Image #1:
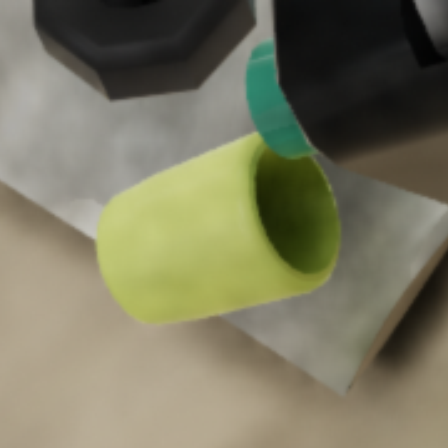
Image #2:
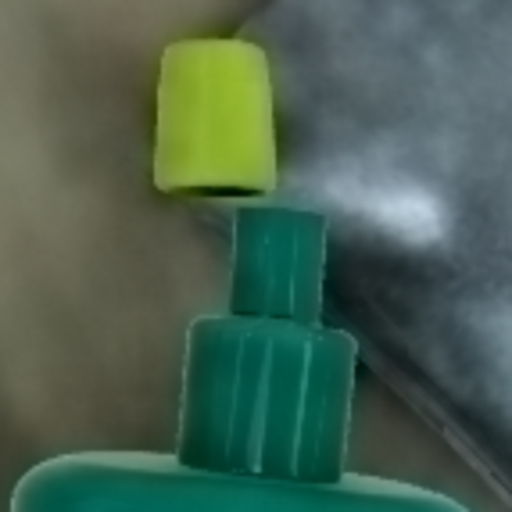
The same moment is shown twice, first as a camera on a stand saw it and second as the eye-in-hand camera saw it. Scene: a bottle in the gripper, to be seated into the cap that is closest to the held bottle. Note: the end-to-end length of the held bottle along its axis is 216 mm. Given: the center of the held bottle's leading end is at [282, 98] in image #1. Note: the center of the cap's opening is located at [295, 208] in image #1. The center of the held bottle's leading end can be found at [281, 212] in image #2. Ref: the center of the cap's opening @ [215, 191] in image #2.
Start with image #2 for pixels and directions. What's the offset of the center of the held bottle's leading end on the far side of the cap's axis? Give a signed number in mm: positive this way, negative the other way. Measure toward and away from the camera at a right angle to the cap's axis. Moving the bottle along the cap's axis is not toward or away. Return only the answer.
-4

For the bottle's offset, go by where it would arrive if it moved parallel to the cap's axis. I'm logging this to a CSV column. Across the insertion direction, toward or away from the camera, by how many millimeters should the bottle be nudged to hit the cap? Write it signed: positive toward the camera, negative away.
-4

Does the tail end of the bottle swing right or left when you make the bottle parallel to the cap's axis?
Right

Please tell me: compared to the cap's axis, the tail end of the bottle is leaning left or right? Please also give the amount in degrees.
Left, 4 deg

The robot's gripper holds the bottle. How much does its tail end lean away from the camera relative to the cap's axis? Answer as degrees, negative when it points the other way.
0

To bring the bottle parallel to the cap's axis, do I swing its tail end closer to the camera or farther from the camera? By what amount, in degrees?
0 deg
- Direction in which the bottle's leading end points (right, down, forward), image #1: [-0.75, 0.14, 0.64]
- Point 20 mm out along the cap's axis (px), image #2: [214, 390]
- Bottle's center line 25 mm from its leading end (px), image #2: [260, 468]
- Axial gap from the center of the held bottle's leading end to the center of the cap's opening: 2 mm
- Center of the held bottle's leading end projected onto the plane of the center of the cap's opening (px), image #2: [281, 188]
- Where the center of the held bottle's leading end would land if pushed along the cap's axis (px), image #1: [256, 107]
